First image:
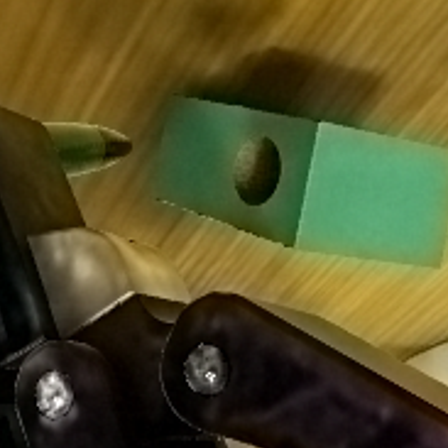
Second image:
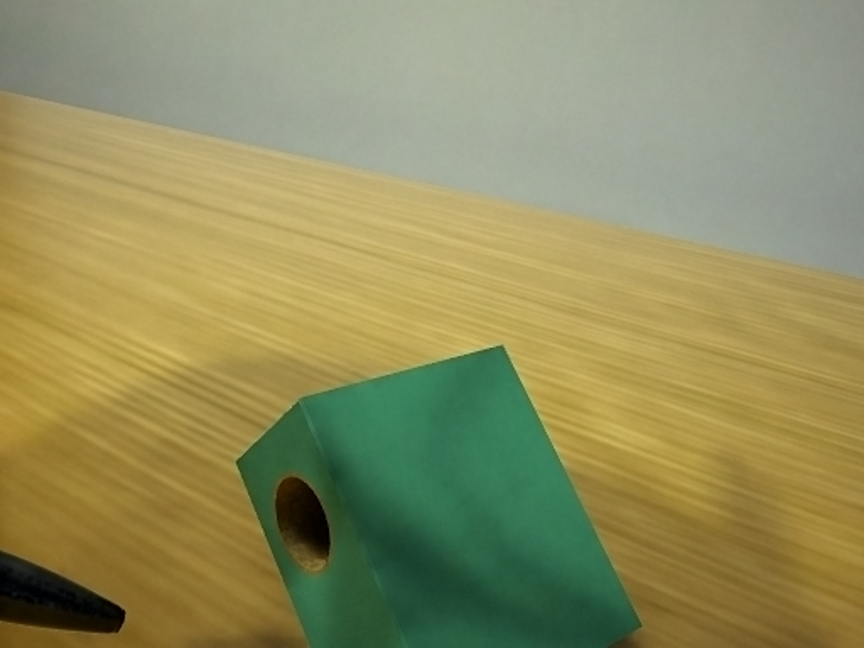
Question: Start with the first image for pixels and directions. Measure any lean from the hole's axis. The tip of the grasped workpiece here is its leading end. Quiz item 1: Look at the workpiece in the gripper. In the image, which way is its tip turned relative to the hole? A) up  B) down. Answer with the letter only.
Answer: A
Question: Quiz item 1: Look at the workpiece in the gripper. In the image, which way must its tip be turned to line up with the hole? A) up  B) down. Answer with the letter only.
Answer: B
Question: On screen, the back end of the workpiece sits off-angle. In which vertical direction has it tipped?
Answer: Down
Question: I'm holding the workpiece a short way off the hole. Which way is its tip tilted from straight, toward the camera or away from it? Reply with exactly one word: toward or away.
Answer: away
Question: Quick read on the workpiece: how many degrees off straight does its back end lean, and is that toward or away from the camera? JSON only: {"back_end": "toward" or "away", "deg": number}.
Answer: {"back_end": "toward", "deg": 36}
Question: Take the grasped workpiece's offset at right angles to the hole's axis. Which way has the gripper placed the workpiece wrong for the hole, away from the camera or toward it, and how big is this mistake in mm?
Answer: Away from the camera, 4.8 mm.
